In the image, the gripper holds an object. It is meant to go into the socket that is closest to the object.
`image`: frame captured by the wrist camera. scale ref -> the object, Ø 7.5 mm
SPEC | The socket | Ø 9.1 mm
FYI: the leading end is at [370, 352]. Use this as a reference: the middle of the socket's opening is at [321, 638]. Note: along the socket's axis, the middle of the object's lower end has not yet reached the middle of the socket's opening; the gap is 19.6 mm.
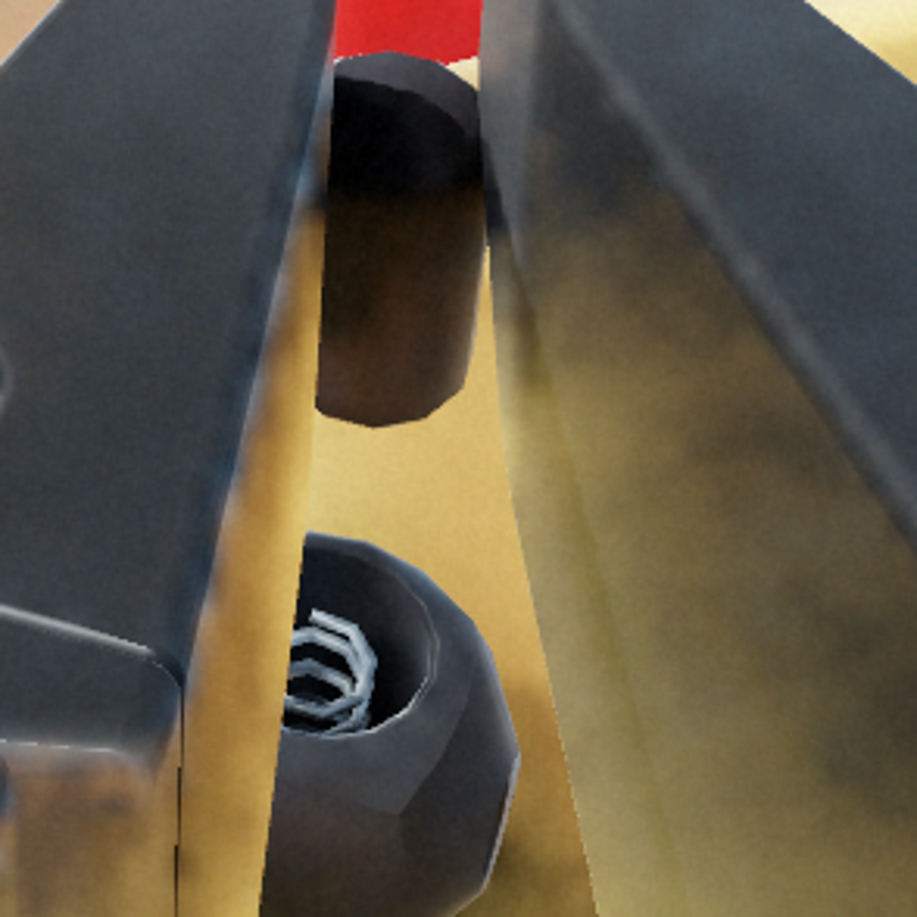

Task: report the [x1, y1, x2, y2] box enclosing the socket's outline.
[213, 550, 428, 732]
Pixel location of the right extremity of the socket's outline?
[431, 654]
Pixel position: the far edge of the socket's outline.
[331, 551]
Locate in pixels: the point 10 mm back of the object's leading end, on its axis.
[388, 170]
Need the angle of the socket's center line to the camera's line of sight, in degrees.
39
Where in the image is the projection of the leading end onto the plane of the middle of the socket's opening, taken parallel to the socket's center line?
[335, 688]
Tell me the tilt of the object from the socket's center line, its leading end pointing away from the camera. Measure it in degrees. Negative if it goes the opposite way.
4
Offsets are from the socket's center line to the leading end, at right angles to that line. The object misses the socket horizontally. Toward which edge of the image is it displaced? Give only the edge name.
right
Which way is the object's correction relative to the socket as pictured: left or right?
Left
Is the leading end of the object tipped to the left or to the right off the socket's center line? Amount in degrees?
0°
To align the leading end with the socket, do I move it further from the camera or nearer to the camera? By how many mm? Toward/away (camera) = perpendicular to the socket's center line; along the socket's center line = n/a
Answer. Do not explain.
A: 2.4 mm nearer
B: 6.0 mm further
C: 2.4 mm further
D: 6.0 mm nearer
C
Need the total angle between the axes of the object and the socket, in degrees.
4
